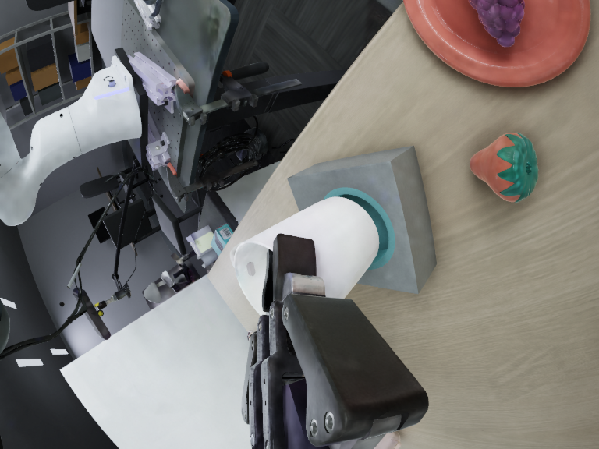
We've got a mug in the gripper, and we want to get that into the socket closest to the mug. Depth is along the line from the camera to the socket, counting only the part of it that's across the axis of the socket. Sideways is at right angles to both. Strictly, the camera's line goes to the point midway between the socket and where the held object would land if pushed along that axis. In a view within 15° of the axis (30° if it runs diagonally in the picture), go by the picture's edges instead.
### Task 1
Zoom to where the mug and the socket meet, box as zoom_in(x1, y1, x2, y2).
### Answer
zoom_in(260, 100, 440, 280)
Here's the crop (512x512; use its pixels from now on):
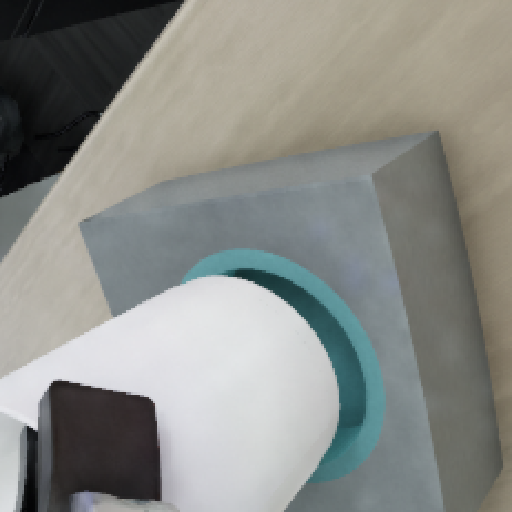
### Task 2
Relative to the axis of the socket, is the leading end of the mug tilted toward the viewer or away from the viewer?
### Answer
Away
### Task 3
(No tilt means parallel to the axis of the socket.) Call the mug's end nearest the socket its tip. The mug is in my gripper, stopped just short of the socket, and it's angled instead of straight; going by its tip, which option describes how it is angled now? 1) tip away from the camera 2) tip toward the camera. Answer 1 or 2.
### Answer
1
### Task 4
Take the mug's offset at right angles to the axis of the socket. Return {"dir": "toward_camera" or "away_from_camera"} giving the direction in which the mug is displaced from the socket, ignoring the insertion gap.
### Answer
{"dir": "toward_camera"}
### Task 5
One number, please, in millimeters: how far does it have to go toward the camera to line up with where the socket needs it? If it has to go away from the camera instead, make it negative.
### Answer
-8.0 mm
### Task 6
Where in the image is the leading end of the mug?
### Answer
(239, 381)
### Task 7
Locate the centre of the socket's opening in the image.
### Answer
(269, 373)
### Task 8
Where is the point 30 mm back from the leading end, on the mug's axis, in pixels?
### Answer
(179, 433)
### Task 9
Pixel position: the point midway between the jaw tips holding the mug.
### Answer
(83, 413)
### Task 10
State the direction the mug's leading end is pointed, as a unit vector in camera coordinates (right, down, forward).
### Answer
[0.63, -0.43, 0.65]
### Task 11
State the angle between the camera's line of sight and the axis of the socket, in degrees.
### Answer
46.3 degrees
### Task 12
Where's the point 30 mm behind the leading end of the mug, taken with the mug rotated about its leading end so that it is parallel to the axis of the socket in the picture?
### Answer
(173, 436)
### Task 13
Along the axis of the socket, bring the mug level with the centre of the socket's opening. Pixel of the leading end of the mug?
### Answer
(275, 351)
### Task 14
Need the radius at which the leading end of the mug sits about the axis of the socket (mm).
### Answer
8.9 mm
